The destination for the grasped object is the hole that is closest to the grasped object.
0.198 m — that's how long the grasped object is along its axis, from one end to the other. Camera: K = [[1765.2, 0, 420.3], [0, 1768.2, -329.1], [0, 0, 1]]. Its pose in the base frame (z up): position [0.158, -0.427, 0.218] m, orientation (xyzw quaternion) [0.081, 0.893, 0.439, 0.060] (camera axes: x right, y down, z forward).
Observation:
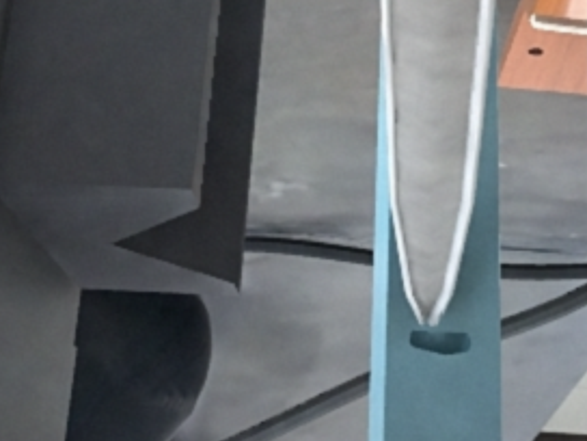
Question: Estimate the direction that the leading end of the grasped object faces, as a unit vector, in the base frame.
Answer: [0.20, 0.98, 0.00]
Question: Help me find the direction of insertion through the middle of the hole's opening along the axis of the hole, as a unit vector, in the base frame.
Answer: [0.29, 0.96, 0.00]
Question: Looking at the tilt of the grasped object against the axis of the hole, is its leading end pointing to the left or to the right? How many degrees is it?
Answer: Right, 5°
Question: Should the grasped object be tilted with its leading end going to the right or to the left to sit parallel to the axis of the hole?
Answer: Left
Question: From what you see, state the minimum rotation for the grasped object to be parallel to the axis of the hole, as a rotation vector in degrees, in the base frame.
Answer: [0, 0, -5]
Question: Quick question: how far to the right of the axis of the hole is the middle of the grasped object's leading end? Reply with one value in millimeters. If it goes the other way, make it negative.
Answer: -2.5
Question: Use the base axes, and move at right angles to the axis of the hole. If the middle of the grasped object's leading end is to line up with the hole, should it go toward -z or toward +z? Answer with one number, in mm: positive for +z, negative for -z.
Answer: 2.6
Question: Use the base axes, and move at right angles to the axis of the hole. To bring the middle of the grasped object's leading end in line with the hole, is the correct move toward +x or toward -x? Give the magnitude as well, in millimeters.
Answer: -x, 1.7 mm
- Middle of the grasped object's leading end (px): [428, 320]
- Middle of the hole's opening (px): [440, 343]
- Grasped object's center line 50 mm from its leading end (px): [432, 179]
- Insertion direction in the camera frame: [-0.10, 0.60, 0.79]
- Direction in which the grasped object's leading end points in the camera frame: [0.00, 0.61, 0.79]
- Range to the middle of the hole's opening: 25.7 cm
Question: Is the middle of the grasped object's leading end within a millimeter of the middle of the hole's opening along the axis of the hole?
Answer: Yes
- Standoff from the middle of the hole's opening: 0.8 mm
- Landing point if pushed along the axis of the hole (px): [428, 322]
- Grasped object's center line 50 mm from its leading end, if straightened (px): [472, 183]
